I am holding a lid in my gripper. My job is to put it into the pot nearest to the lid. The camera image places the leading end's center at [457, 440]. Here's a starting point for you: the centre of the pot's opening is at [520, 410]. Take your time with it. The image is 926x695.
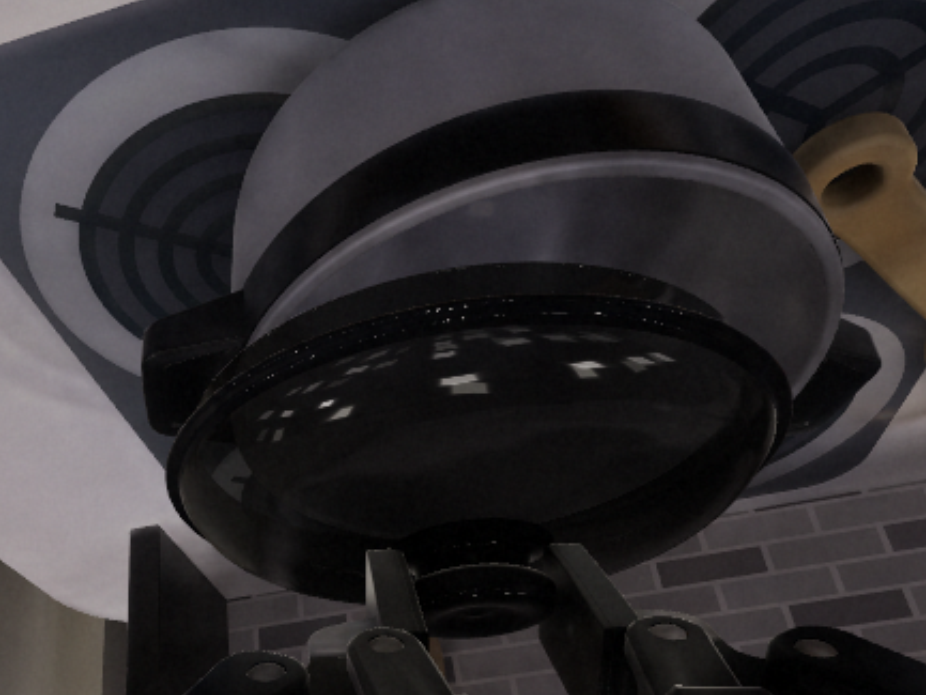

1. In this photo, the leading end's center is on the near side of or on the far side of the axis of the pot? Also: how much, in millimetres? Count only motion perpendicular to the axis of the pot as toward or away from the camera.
Near side, 6 mm
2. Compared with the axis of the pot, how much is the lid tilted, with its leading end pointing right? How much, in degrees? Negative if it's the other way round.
4
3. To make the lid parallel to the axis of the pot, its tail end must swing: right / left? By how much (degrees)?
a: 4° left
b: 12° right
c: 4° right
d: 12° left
c
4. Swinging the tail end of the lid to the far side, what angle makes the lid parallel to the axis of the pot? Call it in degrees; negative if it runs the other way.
-4
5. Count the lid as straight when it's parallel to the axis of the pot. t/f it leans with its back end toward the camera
false
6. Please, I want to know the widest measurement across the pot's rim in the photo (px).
595 px
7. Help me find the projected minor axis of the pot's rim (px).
330 px
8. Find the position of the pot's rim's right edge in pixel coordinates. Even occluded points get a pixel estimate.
[821, 339]
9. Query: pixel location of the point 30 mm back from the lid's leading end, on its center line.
[472, 575]
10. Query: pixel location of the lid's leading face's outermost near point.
[407, 274]
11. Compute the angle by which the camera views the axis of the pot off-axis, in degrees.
57°
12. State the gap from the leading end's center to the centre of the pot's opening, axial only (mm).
8 mm
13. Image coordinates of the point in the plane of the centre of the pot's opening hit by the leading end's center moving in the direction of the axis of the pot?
[451, 409]
